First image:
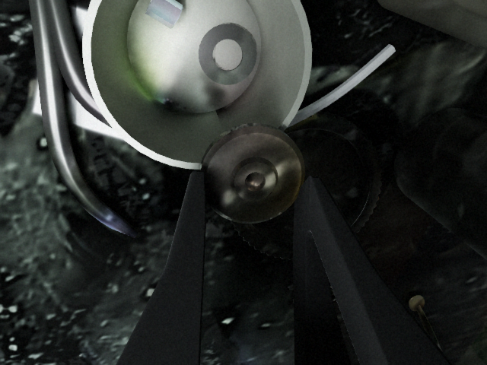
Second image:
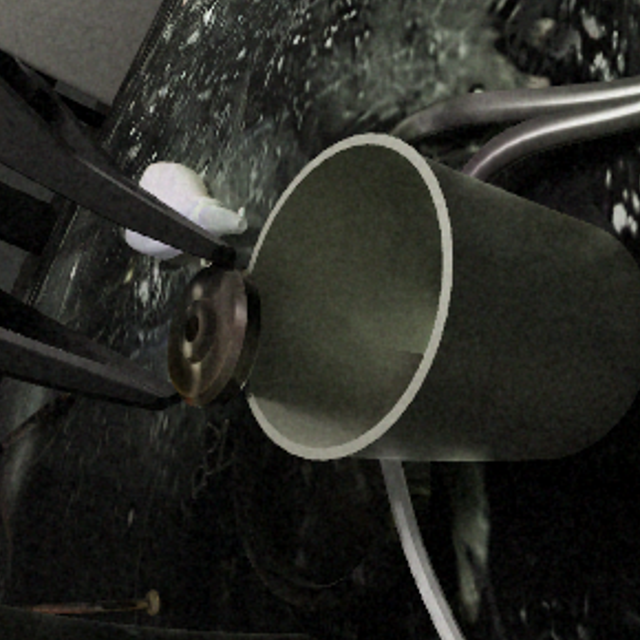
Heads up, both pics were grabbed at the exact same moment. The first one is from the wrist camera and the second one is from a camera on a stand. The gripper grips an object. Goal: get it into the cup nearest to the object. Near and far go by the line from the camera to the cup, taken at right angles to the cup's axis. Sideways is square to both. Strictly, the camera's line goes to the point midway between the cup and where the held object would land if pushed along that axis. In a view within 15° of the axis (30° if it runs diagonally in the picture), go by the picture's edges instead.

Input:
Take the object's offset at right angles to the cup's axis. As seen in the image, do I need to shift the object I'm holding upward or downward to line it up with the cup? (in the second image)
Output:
upward
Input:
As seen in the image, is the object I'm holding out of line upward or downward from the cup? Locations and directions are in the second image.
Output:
downward
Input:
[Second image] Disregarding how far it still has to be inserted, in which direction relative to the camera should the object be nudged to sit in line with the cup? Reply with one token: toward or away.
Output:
toward
